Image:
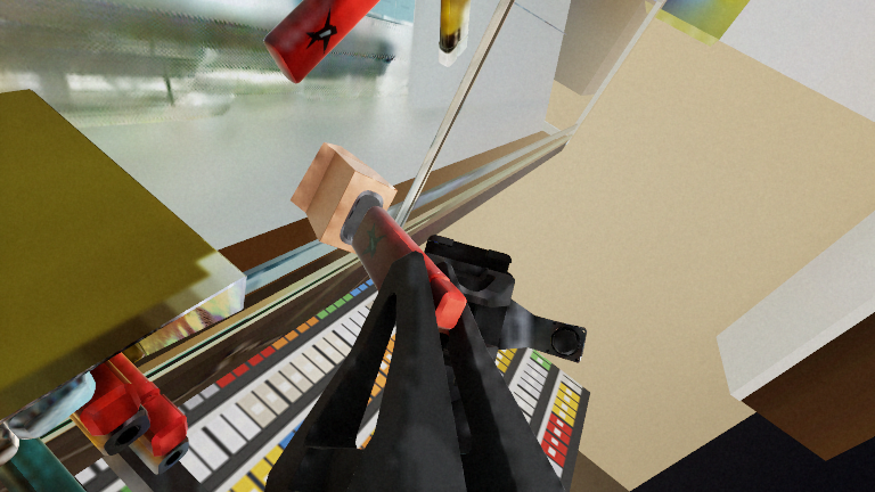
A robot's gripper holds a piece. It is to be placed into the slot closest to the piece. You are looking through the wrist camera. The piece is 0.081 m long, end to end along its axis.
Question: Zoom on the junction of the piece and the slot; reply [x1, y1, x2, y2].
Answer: [310, 150, 430, 270]
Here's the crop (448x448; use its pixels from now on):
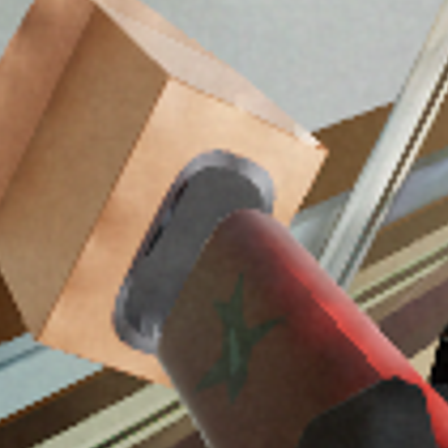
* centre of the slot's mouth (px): (194, 257)
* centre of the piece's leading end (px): (218, 290)
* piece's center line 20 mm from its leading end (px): (267, 358)
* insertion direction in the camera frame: [-0.43, -0.41, 0.80]
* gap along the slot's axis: 20.5 mm
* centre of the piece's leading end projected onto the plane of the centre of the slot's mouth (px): (174, 233)
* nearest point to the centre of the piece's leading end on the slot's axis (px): (239, 315)
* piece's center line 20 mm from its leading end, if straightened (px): (269, 356)
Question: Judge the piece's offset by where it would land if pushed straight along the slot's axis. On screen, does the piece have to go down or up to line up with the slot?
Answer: Down
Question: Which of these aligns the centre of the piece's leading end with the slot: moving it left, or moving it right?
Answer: right
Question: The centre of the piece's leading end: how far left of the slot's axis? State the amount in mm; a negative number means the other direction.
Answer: 2.4
